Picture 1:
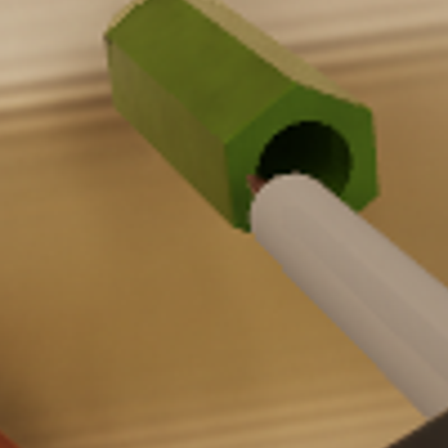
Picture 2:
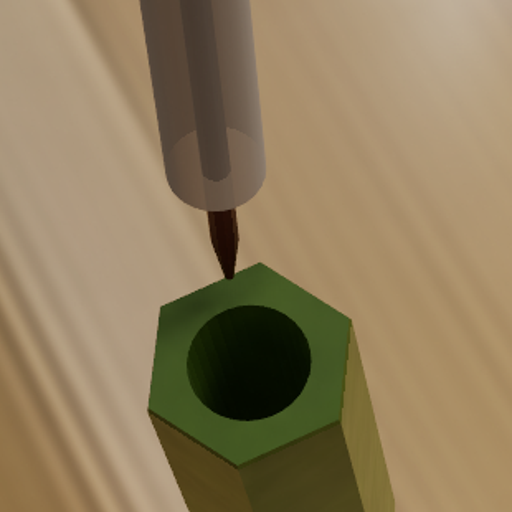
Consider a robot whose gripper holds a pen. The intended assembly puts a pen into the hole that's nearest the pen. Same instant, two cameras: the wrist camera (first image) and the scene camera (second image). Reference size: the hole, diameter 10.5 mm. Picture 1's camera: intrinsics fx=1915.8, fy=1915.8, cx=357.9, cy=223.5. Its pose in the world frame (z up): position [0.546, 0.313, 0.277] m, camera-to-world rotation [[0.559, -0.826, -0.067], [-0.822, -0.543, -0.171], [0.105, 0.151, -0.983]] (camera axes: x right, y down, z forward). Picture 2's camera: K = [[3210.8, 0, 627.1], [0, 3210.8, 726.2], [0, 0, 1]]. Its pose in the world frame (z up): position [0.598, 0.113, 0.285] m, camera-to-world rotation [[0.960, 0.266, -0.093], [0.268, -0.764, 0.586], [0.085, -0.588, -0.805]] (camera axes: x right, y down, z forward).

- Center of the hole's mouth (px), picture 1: (304,169)
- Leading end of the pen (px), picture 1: (250,177)
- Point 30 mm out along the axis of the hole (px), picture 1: (426,272)
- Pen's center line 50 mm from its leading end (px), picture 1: (408,324)
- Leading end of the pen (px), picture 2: (229,275)
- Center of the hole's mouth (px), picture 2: (249,362)
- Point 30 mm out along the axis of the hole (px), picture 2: (198,205)
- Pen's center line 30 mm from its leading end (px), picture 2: (202,64)
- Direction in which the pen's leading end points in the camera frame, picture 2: [-0.05, 0.40, 0.91]
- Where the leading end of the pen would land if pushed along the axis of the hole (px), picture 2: (233,289)
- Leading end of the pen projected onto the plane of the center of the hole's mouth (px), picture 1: (241,169)
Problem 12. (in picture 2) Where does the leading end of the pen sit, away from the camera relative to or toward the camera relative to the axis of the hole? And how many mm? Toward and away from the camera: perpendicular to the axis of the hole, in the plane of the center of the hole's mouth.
Away, 6.9 mm
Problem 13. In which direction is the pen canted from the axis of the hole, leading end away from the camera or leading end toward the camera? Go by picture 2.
Toward
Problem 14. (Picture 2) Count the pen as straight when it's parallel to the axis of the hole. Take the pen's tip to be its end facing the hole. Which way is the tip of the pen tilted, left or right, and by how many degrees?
Left, 6 degrees
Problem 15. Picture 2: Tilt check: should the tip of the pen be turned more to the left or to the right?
right
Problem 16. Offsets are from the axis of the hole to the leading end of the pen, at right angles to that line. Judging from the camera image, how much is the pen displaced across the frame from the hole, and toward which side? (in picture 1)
6.9 mm toward the left
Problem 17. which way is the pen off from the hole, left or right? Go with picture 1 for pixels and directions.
left
